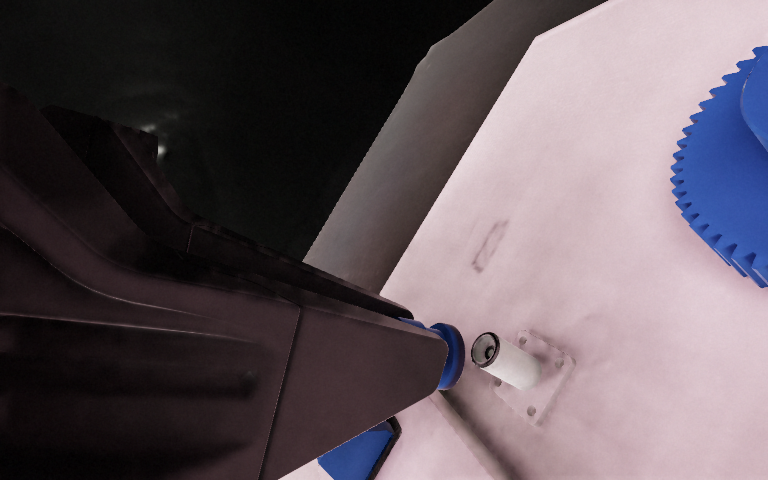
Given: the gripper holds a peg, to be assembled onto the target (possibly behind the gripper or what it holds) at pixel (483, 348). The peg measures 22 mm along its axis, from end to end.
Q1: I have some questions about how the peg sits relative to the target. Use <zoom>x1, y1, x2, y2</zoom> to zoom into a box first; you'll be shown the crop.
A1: <zoom>430, 320, 540, 430</zoom>
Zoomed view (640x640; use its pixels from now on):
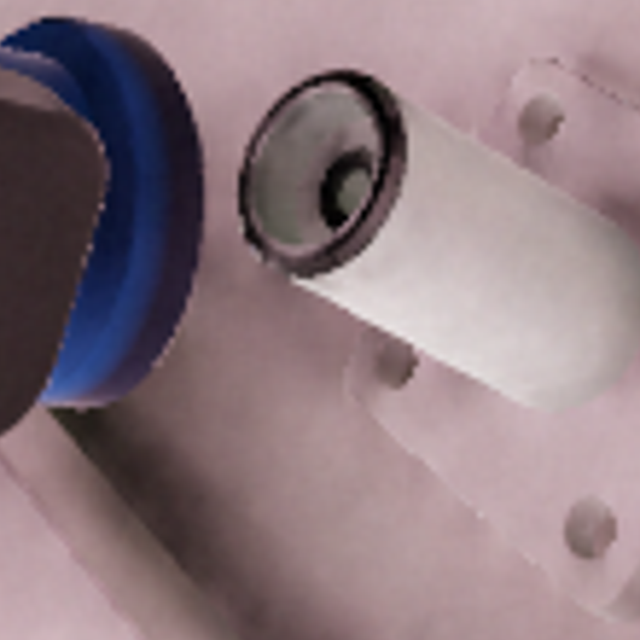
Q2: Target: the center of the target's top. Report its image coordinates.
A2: (312, 166)
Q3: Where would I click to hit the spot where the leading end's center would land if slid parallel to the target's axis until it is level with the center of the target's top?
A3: (196, 264)
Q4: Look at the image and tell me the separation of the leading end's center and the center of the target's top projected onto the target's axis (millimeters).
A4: 5.3 mm
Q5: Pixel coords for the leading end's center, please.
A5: (99, 212)
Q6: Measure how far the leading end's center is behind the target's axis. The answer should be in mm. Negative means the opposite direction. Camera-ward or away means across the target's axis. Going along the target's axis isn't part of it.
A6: 3.6
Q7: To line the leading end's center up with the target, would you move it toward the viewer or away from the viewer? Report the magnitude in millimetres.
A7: toward, 3.6 mm
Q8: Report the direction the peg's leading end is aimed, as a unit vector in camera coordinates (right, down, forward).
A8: [0.89, 0.25, 0.38]
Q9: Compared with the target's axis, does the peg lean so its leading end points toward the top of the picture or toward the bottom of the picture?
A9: up
